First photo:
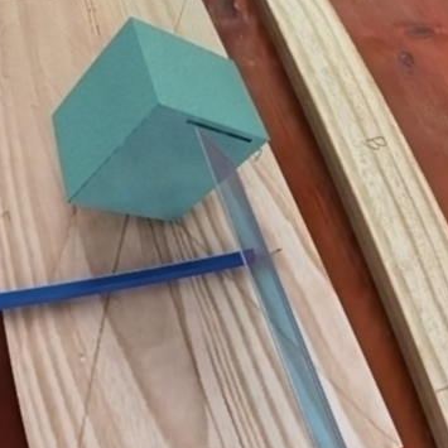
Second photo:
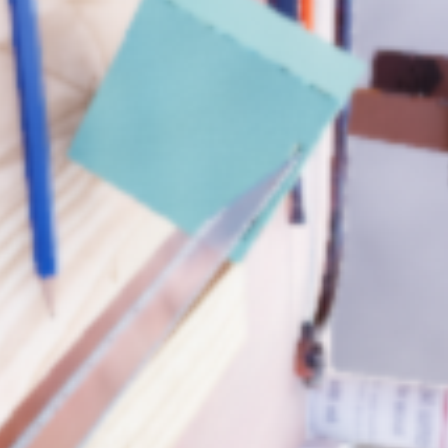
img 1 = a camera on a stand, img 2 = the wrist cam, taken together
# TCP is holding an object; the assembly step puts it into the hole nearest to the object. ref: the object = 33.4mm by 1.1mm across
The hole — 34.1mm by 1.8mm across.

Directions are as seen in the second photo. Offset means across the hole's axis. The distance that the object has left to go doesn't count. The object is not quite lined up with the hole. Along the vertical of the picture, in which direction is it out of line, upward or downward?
Upward
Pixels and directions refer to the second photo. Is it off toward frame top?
Yes
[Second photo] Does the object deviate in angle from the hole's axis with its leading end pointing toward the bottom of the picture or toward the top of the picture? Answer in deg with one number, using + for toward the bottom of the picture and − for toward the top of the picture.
1
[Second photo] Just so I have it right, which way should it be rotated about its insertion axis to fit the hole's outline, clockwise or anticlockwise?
Anticlockwise
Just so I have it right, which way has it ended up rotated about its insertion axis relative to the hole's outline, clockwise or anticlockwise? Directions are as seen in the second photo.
Clockwise
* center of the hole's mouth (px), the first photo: (220, 131)
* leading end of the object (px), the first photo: (215, 146)
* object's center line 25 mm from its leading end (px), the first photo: (237, 203)
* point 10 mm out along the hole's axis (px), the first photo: (229, 152)
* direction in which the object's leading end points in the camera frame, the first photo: [-0.31, -0.77, 0.56]
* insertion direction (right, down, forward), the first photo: [-0.32, -0.77, 0.56]
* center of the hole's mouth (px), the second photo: (270, 192)
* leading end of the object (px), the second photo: (253, 187)
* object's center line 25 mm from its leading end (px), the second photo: (229, 217)
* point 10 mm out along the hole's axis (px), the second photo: (261, 204)
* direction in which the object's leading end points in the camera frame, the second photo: [0.41, -0.34, 0.84]
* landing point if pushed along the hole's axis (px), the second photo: (257, 183)
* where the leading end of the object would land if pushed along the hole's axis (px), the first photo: (212, 138)
